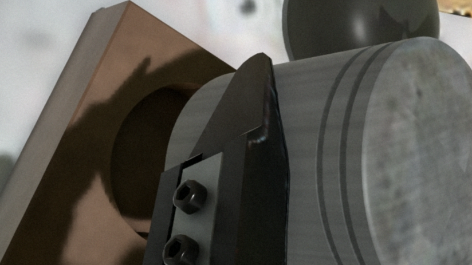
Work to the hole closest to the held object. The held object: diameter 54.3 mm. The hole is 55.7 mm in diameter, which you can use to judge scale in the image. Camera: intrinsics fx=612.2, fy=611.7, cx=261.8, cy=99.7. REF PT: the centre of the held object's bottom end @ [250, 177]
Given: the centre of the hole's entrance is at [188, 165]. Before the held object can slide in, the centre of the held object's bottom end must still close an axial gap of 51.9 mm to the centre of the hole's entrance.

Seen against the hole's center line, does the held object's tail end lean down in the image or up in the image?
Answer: Up
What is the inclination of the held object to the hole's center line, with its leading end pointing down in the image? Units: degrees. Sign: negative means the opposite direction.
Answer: +6.0
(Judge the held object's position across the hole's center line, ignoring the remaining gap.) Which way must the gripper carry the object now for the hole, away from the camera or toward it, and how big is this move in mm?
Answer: Away from the camera, 12.2 mm.
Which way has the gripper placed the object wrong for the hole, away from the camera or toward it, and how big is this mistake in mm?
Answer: Toward the camera, 12.2 mm.
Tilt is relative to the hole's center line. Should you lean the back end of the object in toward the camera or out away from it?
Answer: toward
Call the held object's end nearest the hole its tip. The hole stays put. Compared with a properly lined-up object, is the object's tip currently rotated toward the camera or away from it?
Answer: The tip is rotated 7.9° toward the camera.
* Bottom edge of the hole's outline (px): [176, 250]
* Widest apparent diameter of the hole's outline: 167 px
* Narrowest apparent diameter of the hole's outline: 143 px
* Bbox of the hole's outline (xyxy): [109, 82, 254, 248]
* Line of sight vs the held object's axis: 44.7°
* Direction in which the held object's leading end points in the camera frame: [-0.72, 0.10, 0.69]
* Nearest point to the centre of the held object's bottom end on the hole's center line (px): [287, 177]
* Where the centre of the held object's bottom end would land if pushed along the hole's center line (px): [155, 164]
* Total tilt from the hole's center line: 10.0°
